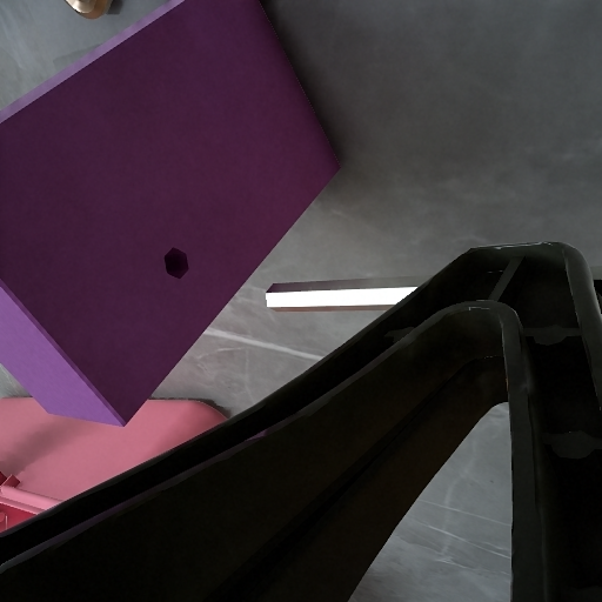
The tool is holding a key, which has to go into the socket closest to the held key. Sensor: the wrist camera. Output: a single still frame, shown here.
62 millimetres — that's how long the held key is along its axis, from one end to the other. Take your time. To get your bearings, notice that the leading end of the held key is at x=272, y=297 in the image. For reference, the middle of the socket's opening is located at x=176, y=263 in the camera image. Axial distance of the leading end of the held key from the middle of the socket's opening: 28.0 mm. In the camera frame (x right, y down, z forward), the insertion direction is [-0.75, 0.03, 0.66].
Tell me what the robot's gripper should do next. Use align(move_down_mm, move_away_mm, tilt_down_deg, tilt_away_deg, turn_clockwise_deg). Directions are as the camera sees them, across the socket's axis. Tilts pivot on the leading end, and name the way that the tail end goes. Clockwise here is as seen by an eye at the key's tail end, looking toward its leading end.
align(-7.1, 3.7, -1, 0, 0)

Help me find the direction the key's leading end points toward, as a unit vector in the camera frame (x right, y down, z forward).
[-0.75, 0.01, 0.66]

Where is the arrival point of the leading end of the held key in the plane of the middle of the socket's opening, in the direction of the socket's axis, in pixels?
x=163, y=302

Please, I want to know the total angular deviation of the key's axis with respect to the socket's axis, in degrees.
1
